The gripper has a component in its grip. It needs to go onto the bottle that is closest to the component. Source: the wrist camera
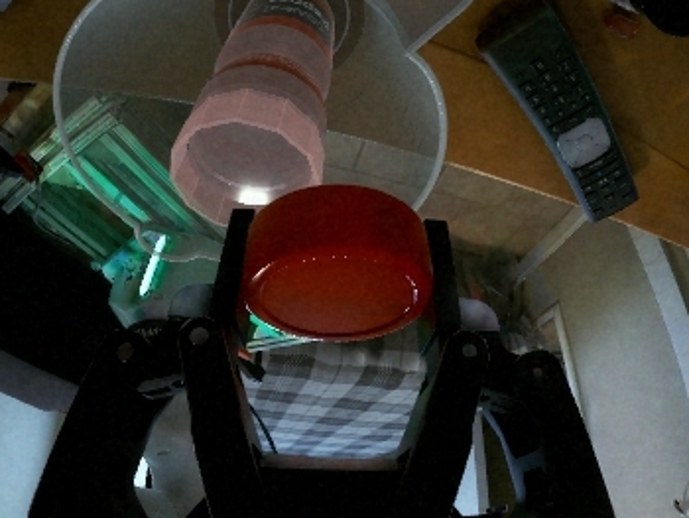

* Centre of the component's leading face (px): [336, 247]
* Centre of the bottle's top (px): [242, 182]
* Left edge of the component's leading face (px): [246, 237]
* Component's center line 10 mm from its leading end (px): [336, 275]
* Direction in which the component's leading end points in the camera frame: [-0.03, -0.80, 0.61]
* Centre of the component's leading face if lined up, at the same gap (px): [233, 217]
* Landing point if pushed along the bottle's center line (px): [337, 213]
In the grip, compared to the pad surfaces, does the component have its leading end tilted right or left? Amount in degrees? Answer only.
1.6 degrees left
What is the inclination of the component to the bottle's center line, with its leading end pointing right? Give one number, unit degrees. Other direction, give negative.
-1.5
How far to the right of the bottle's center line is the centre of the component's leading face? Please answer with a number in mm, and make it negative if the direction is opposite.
31.2
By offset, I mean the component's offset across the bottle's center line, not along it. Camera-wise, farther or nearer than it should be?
Farther
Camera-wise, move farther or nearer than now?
Nearer
